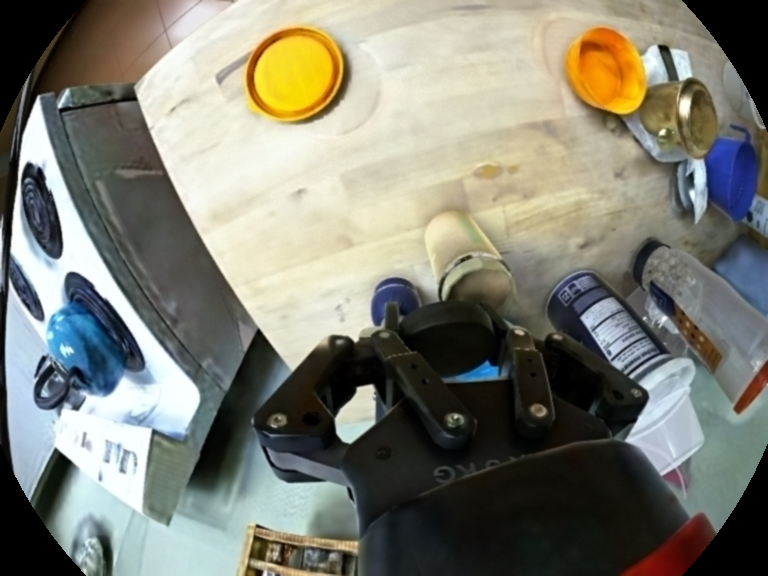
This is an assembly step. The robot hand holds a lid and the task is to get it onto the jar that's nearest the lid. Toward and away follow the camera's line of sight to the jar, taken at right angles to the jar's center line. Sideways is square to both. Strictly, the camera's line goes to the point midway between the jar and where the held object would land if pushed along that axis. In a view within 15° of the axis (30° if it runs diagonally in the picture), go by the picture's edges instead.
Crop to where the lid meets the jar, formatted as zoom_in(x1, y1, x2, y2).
zoom_in(340, 200, 590, 450)
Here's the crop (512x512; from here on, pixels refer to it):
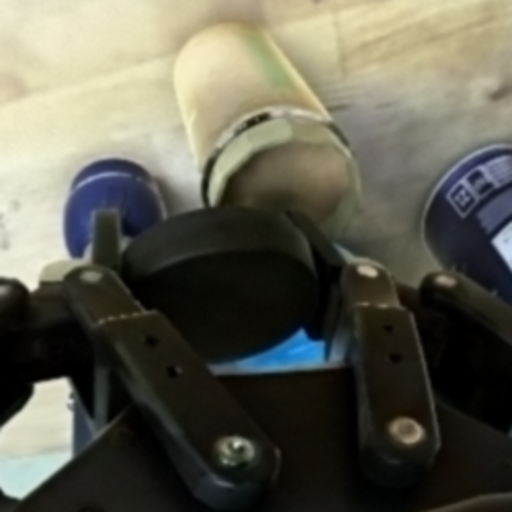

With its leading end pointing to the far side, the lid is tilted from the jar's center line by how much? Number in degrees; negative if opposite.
-9.3

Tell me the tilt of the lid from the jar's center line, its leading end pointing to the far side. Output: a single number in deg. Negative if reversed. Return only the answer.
-9.3

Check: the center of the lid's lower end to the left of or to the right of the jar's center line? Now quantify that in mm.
25 mm left

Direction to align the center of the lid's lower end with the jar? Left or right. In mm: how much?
25 mm right

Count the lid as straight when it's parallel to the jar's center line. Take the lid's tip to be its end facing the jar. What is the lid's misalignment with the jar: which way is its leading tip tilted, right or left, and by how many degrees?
Right, 3.2 degrees

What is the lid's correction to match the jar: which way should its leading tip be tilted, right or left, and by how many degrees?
Left, 3.2 degrees

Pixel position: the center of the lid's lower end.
[213, 273]

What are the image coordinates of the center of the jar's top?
[289, 204]

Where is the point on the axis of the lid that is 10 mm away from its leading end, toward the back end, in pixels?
[217, 306]

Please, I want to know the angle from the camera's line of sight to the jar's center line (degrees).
38.8

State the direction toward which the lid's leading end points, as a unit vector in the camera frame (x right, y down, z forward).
[0.02, -0.68, 0.73]

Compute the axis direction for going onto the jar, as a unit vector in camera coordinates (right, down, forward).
[0.03, -0.54, 0.84]

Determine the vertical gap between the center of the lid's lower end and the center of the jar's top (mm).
21

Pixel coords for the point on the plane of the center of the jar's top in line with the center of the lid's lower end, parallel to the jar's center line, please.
[203, 224]

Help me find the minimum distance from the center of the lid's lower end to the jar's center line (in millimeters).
25
